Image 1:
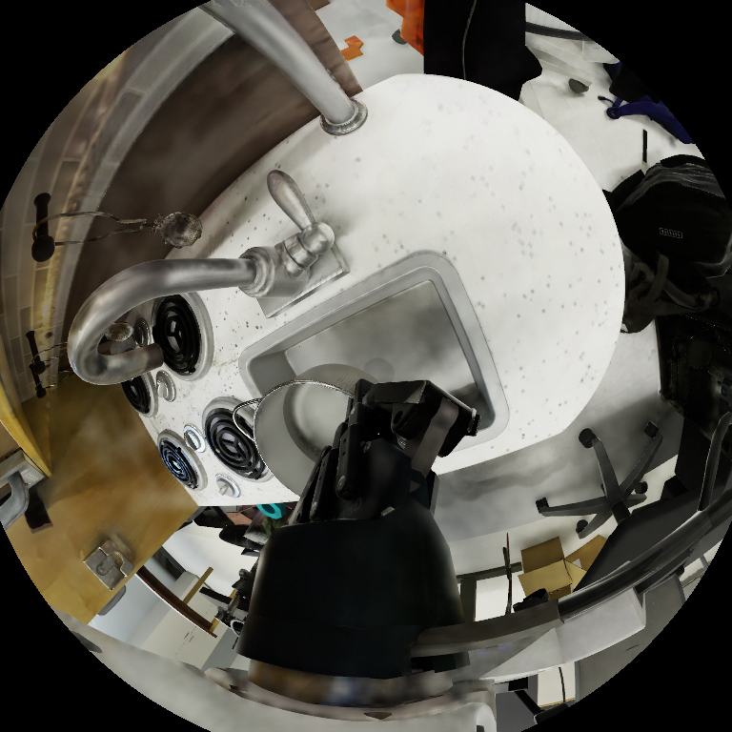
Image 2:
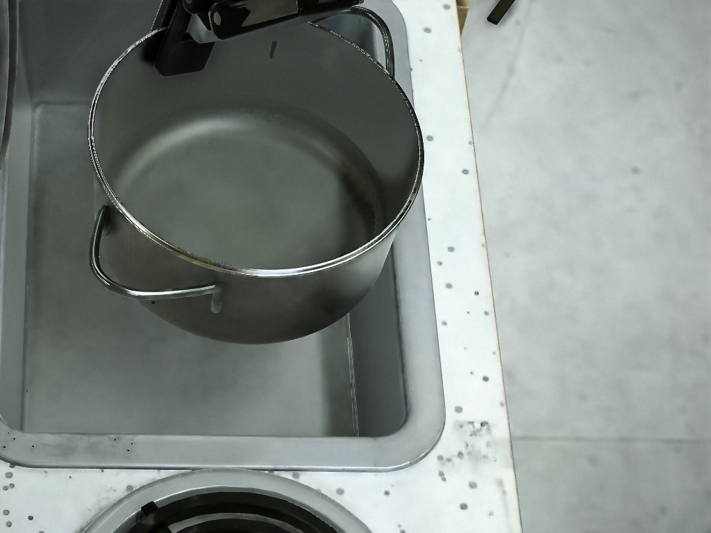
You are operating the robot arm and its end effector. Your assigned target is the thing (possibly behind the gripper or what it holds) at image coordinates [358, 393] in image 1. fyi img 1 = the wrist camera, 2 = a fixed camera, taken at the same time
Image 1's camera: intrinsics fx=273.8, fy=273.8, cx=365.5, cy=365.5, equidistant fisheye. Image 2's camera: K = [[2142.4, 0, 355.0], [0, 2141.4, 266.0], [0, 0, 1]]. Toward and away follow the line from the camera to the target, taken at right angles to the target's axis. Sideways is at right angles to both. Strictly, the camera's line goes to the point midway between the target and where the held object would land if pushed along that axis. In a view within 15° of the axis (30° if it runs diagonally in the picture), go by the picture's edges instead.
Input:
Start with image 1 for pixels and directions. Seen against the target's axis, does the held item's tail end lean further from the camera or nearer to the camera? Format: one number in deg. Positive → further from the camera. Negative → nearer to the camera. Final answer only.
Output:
0
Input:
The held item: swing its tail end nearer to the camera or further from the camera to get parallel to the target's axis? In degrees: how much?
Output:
0°
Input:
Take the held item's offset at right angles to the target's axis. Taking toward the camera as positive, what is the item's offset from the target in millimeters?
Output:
-27.7 mm
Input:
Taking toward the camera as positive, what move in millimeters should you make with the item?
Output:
27.7 mm
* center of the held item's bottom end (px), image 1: [343, 417]
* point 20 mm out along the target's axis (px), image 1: [352, 402]
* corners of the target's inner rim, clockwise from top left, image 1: [242, 362], [433, 261], [498, 424], [311, 475]
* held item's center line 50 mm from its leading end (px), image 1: [324, 446]
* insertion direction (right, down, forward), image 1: [0.25, -0.32, 0.91]
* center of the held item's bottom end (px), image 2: [240, 232]
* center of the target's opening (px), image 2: [199, 199]
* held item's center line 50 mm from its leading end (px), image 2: [254, 156]
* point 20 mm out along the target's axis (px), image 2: [203, 169]
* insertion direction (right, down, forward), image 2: [-0.14, 0.57, 0.81]
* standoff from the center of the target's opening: 8.9 mm
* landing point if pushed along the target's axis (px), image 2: [238, 245]
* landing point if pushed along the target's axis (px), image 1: [346, 413]
